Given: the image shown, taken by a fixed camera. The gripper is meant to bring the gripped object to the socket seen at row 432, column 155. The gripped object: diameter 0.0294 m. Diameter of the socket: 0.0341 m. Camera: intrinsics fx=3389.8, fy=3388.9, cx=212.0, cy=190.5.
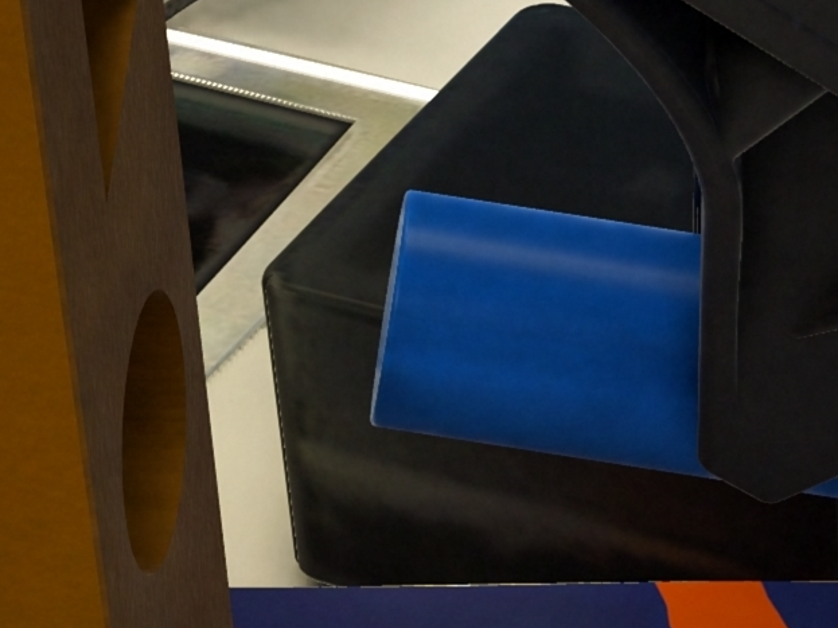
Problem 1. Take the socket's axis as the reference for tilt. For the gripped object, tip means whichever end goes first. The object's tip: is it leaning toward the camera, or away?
toward
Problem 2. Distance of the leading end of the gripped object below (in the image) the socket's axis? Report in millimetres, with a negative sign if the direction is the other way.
-16
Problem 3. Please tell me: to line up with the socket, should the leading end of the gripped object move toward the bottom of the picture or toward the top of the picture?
Down
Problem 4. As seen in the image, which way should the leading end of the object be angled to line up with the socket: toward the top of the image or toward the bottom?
bottom
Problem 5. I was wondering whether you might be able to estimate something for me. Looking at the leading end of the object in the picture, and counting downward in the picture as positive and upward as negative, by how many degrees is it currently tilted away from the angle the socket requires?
-7°
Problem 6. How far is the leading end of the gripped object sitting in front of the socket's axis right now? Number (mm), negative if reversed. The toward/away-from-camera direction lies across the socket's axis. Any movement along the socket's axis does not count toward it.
-18
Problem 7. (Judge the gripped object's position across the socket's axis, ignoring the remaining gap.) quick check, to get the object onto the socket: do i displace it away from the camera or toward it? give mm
toward the camera, 18 mm
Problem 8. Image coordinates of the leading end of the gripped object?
[387, 307]
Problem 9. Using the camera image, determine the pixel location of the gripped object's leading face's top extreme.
[405, 189]
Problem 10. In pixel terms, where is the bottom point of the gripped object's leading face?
[369, 425]
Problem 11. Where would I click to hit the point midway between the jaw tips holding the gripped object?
[728, 379]
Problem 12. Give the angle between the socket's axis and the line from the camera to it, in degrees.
77 deg
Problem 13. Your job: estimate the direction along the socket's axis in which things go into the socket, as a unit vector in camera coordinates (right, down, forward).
[-0.98, -0.02, 0.21]
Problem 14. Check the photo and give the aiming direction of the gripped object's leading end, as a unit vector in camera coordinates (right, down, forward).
[-0.99, -0.15, 0.03]
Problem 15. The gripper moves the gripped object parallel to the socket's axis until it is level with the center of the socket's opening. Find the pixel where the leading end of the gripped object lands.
[190, 302]
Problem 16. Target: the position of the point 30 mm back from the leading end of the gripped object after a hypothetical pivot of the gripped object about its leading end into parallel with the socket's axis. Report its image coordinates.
[632, 313]
